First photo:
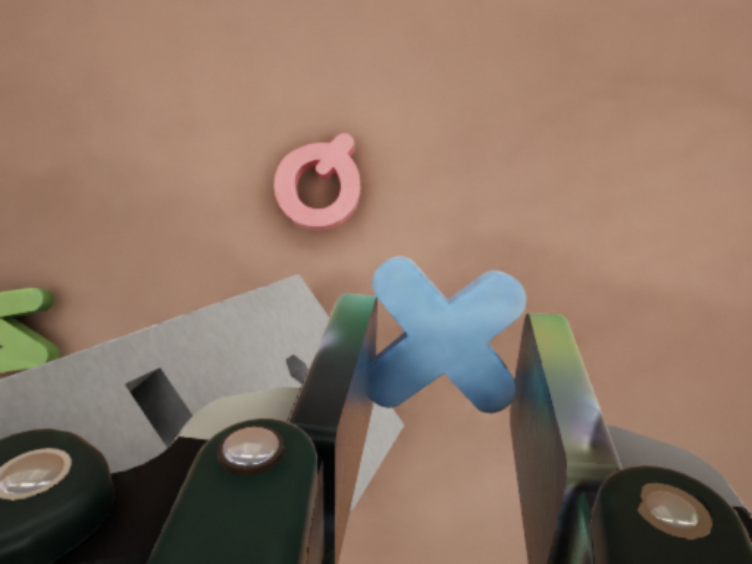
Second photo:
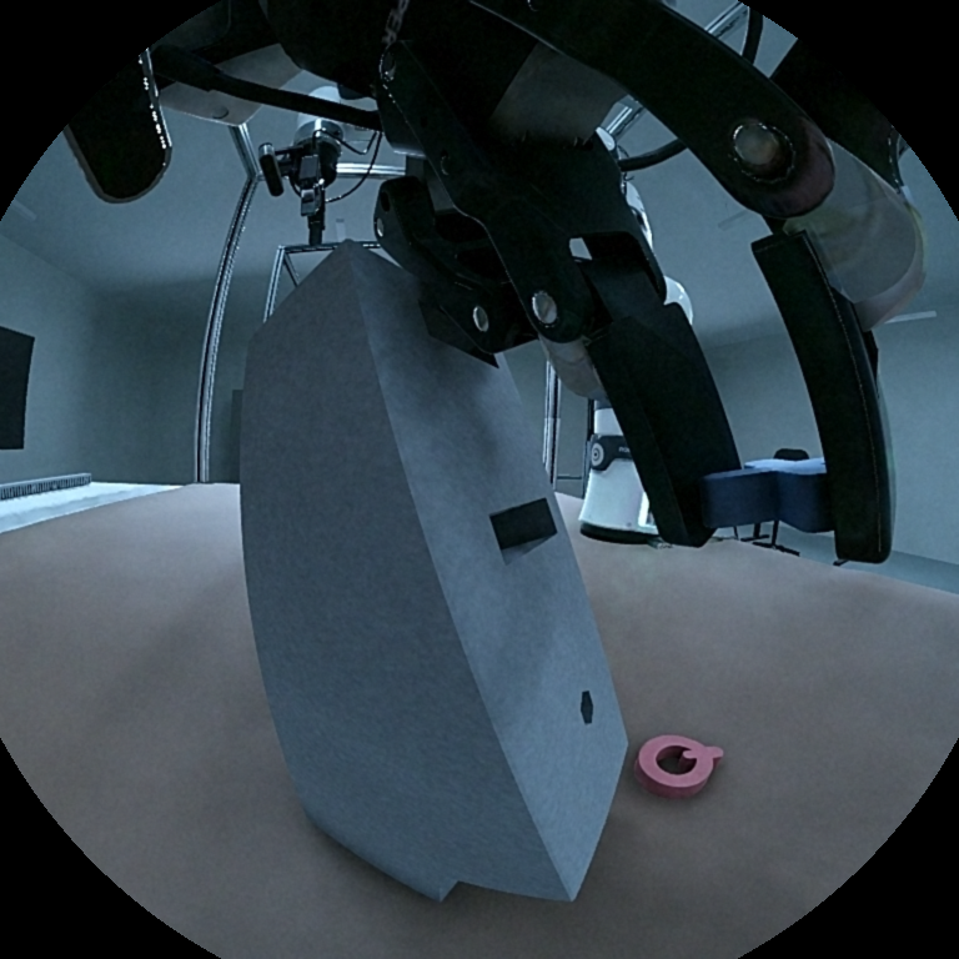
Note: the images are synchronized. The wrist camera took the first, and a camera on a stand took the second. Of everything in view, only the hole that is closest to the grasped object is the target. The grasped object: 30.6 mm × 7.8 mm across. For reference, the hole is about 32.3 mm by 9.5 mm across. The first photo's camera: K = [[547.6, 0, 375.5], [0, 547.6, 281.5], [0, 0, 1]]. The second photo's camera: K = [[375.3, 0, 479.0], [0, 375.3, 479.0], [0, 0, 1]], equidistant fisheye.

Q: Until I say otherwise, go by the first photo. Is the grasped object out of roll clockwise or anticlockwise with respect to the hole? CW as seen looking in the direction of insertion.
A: Anticlockwise
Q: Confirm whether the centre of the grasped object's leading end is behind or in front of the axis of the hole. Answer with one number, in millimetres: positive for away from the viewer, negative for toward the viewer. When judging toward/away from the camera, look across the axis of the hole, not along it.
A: 6
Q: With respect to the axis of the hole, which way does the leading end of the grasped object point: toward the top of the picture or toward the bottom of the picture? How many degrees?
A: Down, 7°
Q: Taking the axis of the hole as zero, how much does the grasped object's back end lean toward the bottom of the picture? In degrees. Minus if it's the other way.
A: -7
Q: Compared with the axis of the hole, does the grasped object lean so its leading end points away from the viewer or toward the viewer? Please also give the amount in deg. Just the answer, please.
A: Toward, 11°
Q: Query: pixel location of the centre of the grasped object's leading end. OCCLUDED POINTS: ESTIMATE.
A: [372, 392]
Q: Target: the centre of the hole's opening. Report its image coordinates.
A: [191, 447]
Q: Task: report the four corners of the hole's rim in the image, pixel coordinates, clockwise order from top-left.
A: [124, 384], [160, 367], [254, 506], [227, 536]
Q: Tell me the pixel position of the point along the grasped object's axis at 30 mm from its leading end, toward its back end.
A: [507, 276]
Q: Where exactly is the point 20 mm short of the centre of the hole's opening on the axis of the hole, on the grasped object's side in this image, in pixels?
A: [267, 395]
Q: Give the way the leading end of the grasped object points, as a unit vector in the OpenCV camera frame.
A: [-0.74, 0.66, 0.13]
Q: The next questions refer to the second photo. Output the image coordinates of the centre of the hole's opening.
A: [529, 525]
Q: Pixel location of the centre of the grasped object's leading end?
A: [701, 502]
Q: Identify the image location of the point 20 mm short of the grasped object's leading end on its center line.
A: [805, 485]
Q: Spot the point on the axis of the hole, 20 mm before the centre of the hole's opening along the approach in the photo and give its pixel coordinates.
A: [619, 495]
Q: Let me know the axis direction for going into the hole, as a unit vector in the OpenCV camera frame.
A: [-0.83, 0.33, 0.46]
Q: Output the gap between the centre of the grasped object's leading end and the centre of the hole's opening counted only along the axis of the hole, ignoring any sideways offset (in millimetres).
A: 34 mm
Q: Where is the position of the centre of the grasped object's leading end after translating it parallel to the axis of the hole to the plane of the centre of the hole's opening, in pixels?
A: [519, 559]
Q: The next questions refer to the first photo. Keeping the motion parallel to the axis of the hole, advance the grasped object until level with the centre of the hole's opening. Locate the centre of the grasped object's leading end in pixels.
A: [237, 478]
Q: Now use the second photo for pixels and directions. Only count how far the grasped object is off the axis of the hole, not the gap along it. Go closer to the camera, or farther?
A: Farther.
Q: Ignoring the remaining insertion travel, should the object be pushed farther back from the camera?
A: Yes.
